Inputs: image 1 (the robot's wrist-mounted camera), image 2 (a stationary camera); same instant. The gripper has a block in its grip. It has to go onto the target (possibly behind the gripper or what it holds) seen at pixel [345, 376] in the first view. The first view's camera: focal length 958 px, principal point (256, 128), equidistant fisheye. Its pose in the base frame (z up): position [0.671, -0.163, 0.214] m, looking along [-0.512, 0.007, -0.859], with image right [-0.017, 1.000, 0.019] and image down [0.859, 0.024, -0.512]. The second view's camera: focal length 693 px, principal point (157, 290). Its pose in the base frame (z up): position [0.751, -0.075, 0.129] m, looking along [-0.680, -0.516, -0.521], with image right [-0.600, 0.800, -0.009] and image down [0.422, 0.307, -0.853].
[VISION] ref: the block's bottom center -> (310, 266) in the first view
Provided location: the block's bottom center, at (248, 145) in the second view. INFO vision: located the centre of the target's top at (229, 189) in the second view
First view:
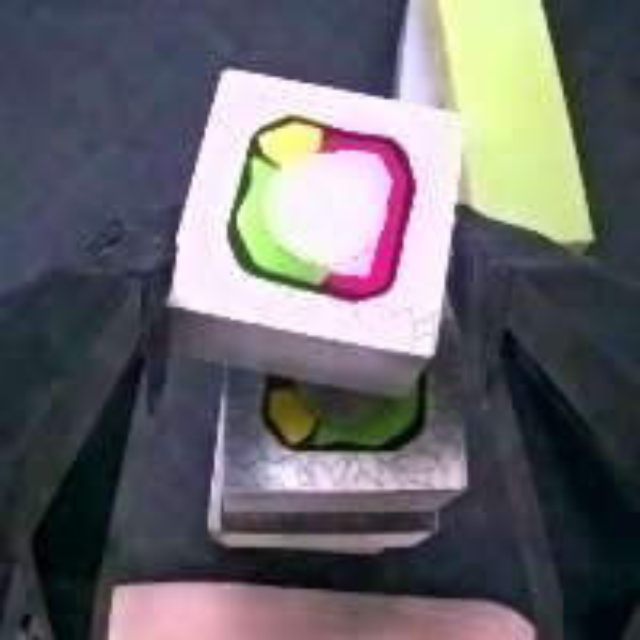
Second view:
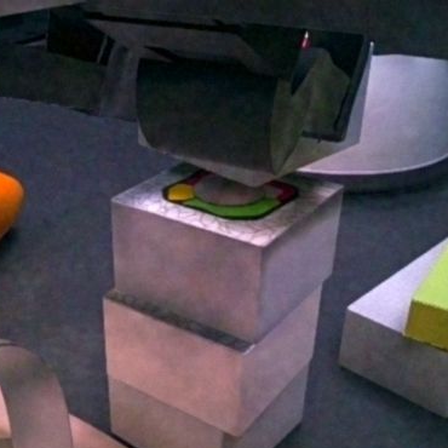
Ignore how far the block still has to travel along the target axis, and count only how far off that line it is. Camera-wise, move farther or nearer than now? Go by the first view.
Nearer

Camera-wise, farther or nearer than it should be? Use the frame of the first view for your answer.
Farther

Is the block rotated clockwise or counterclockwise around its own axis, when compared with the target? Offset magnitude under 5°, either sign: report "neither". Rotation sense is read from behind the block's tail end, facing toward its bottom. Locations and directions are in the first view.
Clockwise

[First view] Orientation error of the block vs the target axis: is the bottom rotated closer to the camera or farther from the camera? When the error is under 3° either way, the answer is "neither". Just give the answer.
neither

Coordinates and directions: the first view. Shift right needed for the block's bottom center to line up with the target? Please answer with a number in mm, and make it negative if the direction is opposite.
9.9
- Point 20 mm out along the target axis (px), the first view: (360, 337)
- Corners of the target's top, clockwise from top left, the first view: (226, 266), (457, 269), (470, 490), (220, 491)
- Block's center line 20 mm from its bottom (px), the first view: (320, 214)
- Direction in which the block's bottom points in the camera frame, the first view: [-0.02, 0.50, 0.87]
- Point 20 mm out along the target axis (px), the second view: (233, 97)
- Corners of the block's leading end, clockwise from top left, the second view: (136, 146), (243, 110), (360, 145), (253, 191)
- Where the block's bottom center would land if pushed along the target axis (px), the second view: (247, 160)
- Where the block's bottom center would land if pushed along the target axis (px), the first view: (308, 275)
